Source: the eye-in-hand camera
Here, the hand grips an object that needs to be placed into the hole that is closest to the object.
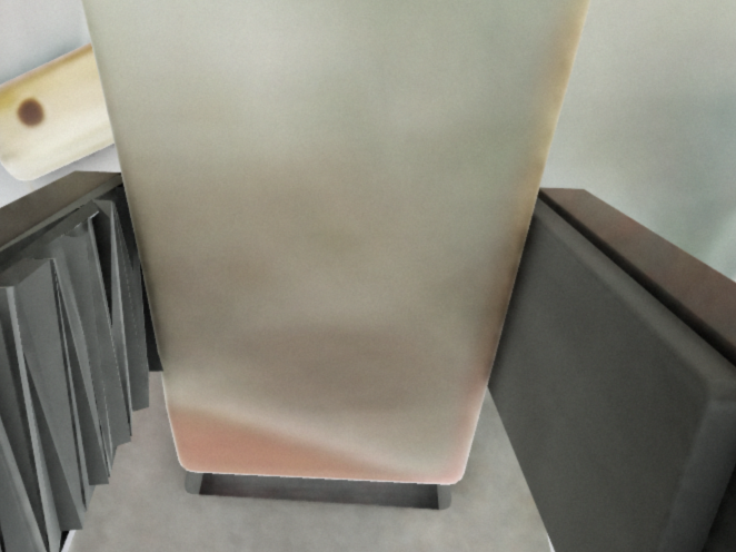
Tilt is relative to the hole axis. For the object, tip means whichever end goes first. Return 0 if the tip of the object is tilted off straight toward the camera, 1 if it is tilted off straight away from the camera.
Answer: 0
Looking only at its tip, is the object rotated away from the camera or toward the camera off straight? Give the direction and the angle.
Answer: Toward the camera, 4°
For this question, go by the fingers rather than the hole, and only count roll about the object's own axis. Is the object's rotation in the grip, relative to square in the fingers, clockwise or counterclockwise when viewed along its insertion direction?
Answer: Clockwise
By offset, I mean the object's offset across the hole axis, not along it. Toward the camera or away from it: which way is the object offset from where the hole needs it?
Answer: Toward
